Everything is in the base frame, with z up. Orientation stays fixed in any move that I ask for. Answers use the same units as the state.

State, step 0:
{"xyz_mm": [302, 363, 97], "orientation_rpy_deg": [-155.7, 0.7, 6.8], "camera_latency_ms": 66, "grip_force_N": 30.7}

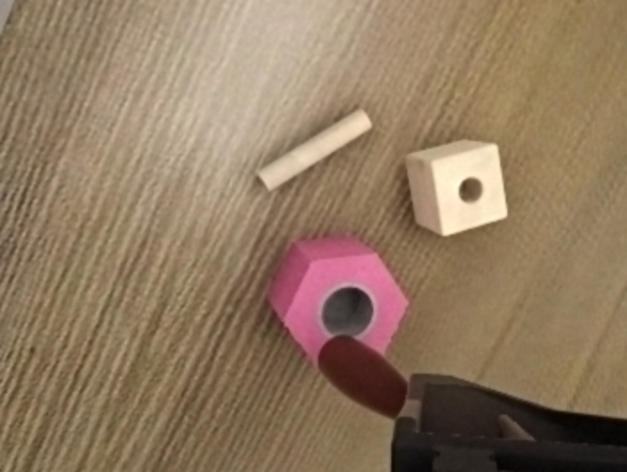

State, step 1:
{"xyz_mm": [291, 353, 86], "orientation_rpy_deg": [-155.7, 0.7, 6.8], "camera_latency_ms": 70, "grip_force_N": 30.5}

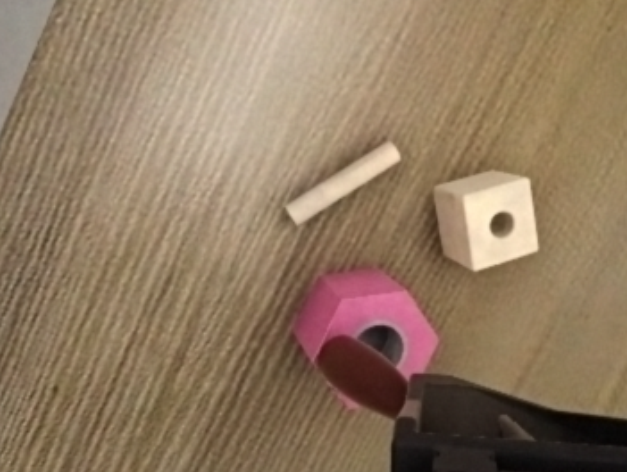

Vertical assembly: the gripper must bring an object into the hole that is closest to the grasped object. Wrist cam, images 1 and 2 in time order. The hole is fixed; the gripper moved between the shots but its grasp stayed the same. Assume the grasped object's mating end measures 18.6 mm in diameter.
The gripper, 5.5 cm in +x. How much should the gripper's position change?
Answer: [55, 0, 0]
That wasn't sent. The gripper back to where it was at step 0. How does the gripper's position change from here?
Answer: [11, 10, 11]
